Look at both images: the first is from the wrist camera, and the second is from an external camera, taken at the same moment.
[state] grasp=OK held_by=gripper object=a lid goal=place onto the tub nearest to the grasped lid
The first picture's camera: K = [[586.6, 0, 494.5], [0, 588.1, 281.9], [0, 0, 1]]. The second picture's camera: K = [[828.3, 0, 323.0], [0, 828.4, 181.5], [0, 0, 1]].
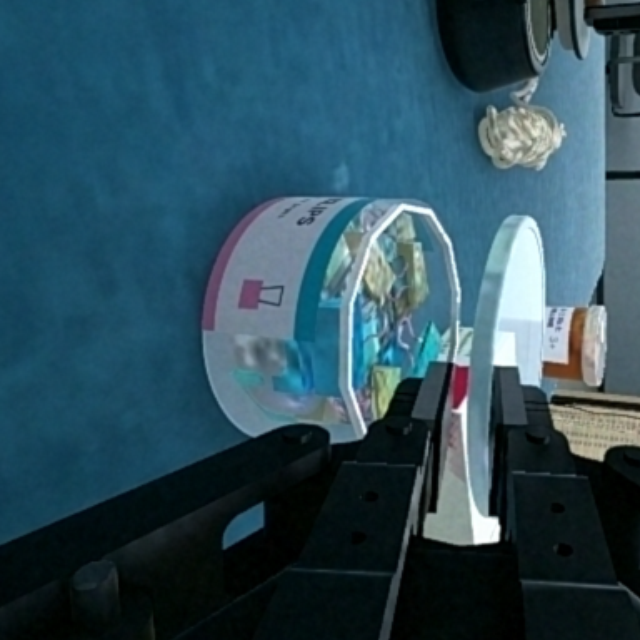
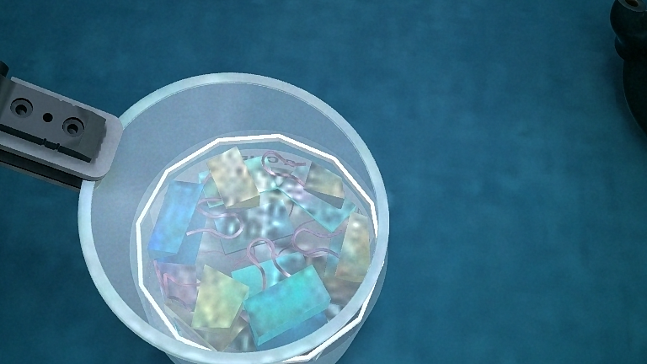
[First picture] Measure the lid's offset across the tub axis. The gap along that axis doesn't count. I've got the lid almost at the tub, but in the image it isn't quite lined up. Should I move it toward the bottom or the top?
top
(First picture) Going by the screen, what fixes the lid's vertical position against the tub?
Bring it higher
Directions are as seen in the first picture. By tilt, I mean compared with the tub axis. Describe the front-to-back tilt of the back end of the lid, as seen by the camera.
Leaning away from the camera
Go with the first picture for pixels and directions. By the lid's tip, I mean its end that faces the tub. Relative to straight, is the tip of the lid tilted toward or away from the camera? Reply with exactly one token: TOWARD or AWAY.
TOWARD
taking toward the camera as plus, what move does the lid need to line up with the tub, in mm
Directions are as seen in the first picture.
-5 mm
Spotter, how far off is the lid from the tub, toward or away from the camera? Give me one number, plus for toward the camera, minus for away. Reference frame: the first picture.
+5 mm
